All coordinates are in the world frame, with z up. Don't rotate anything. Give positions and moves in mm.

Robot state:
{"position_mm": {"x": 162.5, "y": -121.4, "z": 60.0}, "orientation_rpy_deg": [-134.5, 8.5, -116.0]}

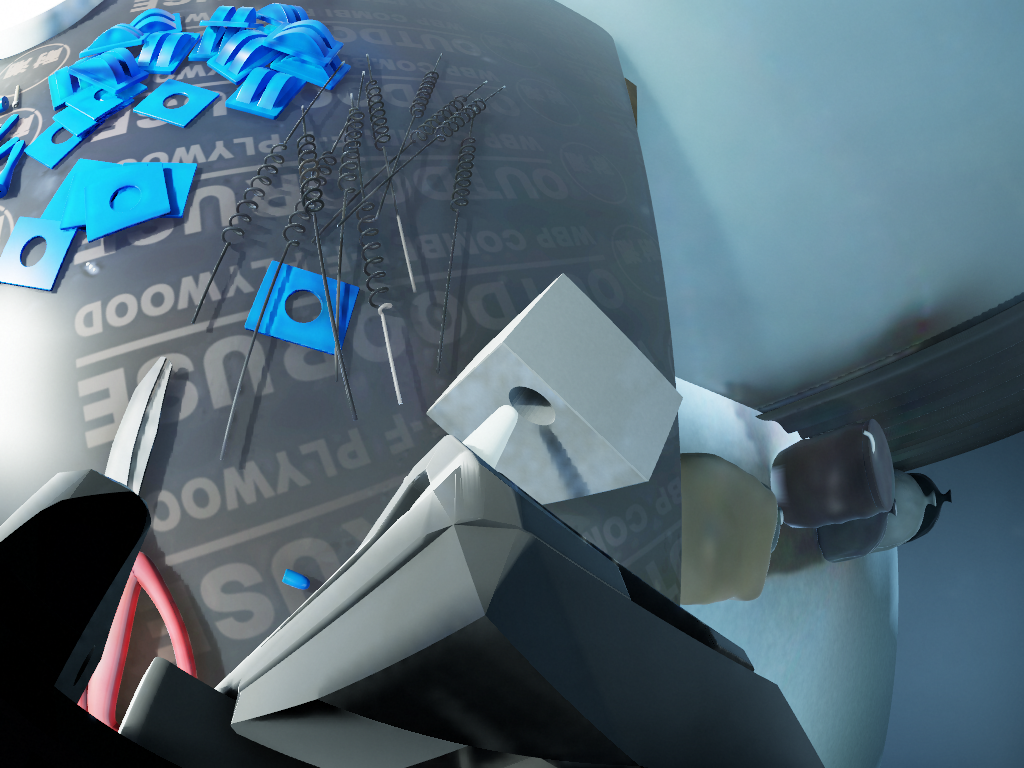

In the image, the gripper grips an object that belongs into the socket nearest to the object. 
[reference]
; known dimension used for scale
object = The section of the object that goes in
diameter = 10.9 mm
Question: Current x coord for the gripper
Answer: 162.5 mm
